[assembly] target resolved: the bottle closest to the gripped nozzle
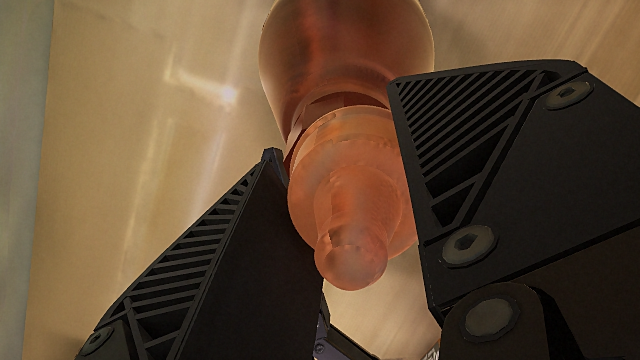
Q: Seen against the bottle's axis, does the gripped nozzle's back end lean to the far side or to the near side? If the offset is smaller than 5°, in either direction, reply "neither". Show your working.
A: If it were straight, the gripped nozzle would be seen about 29° from end-on
It's seen about 21° from end-on
Its back end leans 29 - 21 = 8° to the near side, so its leading end points to the far side
Final answer: near side
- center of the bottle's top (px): (336, 168)
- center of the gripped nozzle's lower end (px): (362, 174)
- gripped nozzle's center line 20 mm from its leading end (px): (358, 211)
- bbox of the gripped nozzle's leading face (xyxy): [291, 104, 434, 237]
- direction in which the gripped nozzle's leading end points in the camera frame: [0.11, -0.37, 0.92]
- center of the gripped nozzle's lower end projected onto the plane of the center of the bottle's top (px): (361, 168)
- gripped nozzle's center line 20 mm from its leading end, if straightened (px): (364, 224)
